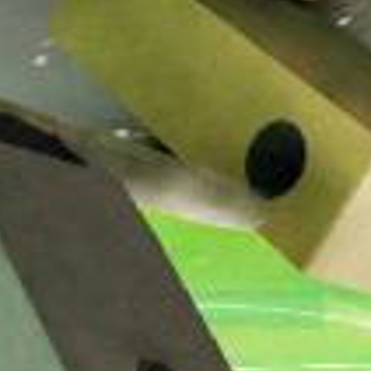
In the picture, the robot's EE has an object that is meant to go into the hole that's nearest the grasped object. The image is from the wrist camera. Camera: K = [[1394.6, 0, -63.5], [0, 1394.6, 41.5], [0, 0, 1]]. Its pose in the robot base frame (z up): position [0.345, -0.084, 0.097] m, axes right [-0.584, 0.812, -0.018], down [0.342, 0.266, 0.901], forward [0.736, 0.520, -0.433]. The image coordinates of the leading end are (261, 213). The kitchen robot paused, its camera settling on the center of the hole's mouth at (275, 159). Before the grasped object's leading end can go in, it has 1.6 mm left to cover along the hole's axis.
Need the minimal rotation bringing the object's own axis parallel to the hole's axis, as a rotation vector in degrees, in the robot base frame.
[-1, 0, 0]
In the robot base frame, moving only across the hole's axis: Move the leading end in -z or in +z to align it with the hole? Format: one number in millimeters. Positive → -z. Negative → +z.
6.2
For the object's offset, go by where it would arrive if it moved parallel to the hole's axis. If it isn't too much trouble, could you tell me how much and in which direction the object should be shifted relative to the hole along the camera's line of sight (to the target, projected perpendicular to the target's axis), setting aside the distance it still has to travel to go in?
1.9 mm away from the camera
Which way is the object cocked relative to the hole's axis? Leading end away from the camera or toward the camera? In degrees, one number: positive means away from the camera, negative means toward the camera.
0
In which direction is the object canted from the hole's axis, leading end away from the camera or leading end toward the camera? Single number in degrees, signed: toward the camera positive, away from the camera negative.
0
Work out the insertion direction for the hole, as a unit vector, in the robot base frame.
[0.00, 1.00, 0.00]
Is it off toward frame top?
No
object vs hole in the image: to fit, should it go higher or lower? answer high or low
high
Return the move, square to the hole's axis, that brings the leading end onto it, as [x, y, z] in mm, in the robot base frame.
[-1.2, 0.0, -6.2]
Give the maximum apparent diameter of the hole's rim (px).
75
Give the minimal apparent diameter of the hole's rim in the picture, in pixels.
55
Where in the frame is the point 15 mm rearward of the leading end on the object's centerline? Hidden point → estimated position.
(159, 182)
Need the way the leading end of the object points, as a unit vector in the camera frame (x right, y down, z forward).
[0.81, 0.28, 0.52]
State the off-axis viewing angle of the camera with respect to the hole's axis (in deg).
44
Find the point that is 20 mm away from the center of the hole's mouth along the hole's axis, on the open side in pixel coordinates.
(139, 115)
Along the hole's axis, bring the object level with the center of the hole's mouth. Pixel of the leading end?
(271, 216)
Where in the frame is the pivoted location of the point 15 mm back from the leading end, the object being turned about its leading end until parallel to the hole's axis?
(159, 183)
